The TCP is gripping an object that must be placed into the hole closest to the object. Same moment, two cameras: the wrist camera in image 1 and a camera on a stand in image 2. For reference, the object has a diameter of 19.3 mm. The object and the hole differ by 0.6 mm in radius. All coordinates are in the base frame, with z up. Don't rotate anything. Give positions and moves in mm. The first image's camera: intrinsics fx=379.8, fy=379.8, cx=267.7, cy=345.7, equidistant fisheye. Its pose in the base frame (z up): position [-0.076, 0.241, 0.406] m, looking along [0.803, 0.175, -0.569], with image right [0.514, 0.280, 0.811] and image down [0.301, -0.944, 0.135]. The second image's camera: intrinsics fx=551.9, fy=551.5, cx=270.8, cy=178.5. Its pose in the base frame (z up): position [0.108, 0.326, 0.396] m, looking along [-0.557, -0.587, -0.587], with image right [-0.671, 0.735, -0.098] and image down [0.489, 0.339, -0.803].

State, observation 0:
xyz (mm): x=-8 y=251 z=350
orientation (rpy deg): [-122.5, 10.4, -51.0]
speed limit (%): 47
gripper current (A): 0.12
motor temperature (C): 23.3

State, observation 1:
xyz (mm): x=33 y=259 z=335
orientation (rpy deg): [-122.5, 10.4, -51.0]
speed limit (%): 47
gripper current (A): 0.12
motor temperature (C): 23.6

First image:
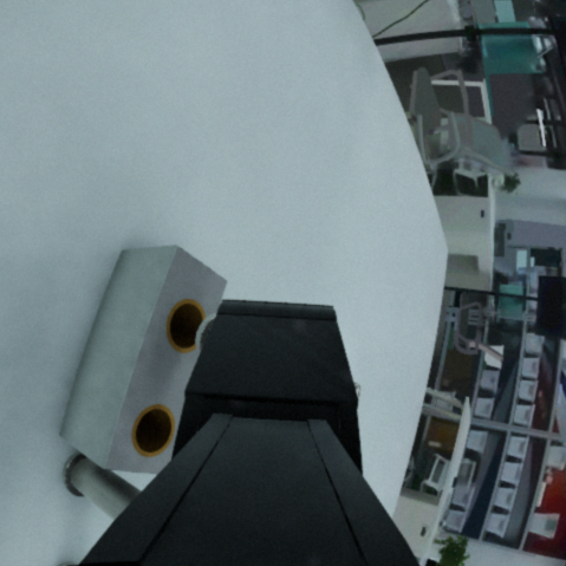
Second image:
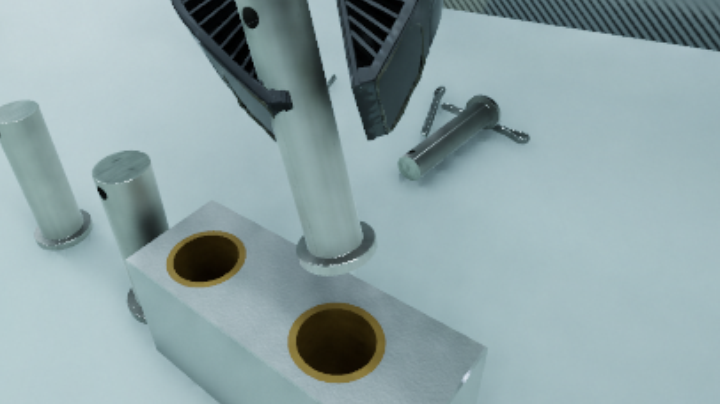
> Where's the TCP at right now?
x=33 y=259 z=335
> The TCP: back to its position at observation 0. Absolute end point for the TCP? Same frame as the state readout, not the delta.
x=-8 y=251 z=350
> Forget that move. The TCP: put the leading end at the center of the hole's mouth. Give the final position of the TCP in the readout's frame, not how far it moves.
x=40 y=263 z=311
